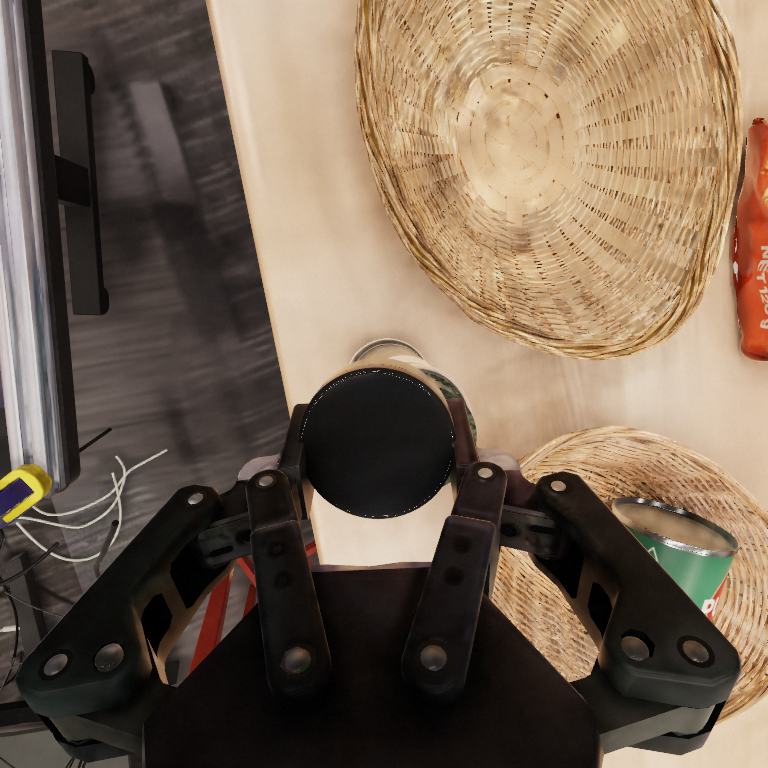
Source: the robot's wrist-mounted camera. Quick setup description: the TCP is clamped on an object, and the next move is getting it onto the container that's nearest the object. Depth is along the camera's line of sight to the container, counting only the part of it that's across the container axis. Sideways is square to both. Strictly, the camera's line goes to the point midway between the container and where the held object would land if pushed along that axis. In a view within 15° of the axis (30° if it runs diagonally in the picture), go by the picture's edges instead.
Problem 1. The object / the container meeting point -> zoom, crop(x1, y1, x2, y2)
crop(220, 260, 530, 570)
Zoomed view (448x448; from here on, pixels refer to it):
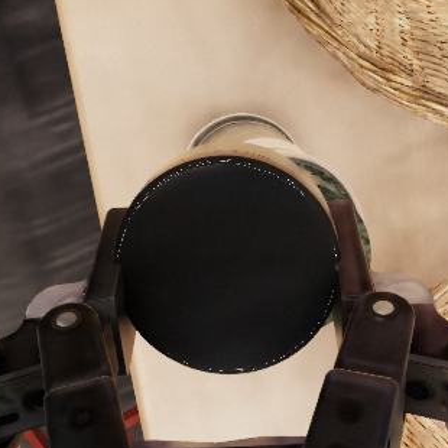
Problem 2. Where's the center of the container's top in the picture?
[293, 259]
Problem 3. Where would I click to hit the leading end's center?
[230, 243]
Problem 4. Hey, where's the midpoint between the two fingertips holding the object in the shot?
[233, 227]
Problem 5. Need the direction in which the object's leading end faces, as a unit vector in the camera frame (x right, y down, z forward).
[0.05, -0.20, 0.98]
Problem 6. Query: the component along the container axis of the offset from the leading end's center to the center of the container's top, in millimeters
11 mm
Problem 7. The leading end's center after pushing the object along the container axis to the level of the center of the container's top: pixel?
[226, 230]
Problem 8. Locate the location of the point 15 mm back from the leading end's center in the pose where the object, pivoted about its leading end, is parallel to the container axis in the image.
[237, 263]
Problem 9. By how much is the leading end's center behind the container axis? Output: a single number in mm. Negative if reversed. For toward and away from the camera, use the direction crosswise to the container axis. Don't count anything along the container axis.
-15
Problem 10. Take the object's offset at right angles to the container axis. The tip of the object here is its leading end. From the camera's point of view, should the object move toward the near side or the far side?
Toward the far side.
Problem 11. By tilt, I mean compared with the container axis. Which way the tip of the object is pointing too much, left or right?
It points too much to the right.
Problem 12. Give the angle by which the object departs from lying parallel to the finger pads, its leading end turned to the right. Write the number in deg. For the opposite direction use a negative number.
1
